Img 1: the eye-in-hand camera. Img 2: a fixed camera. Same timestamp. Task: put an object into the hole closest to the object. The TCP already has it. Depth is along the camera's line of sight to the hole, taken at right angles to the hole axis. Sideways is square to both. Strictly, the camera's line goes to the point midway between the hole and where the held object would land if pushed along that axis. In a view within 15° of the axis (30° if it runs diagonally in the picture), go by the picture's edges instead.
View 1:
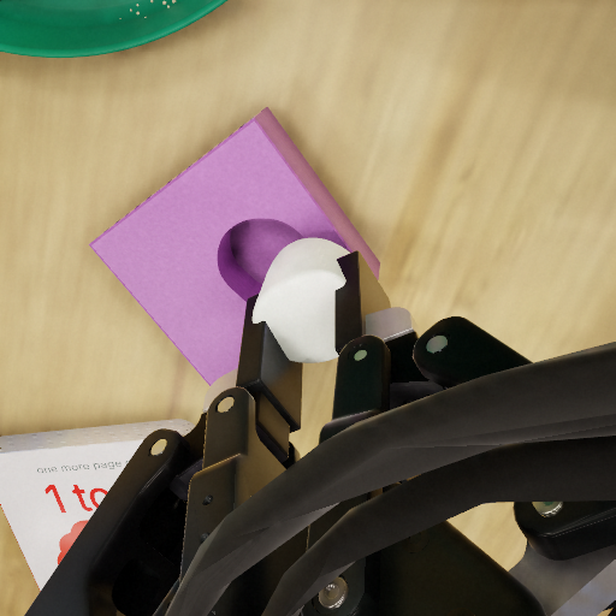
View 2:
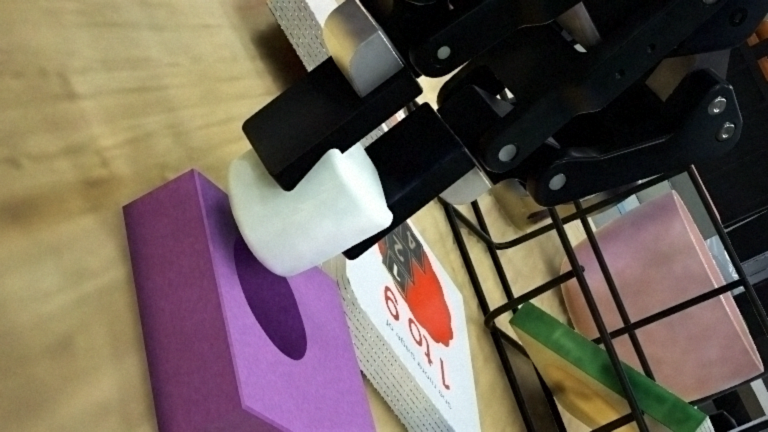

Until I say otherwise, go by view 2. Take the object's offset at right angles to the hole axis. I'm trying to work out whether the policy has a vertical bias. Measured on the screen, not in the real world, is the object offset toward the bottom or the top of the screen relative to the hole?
Top
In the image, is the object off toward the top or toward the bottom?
Top
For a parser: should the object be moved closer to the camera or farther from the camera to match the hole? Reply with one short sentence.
It should be moved farther from the camera.
